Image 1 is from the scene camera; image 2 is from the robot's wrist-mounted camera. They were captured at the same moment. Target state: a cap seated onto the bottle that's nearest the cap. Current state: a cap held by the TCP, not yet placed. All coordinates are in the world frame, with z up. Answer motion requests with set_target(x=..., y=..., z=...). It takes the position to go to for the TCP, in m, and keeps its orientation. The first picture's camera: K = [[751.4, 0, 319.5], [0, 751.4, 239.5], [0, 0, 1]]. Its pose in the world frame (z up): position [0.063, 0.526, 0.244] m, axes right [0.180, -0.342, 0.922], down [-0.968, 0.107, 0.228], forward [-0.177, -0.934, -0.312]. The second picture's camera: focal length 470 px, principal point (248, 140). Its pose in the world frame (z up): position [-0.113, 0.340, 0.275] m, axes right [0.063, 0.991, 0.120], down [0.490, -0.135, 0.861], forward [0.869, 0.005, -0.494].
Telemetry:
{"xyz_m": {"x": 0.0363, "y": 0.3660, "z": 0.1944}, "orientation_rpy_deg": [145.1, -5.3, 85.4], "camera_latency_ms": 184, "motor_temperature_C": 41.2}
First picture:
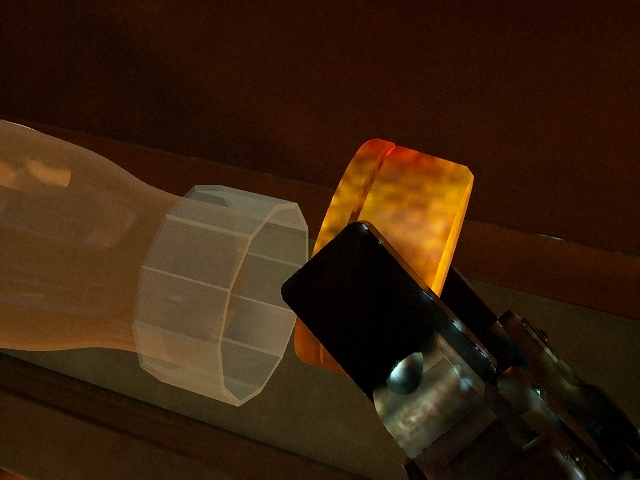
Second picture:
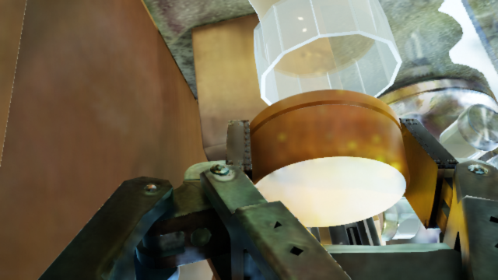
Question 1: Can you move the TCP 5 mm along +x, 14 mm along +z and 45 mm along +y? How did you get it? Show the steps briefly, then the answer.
Now at {"x": 0.0363, "y": 0.3660, "z": 0.1944}
Move by {"x": 0.0050, "y": 0.0450, "z": 0.0140}
x: 0.0363 + 0.0050 = 0.0413
y: 0.3660 + 0.0450 = 0.4110
z: 0.1944 + 0.0140 = 0.2084
Answer: set_target(x=0.0413, y=0.4110, z=0.2084)
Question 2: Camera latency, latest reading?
184 ms
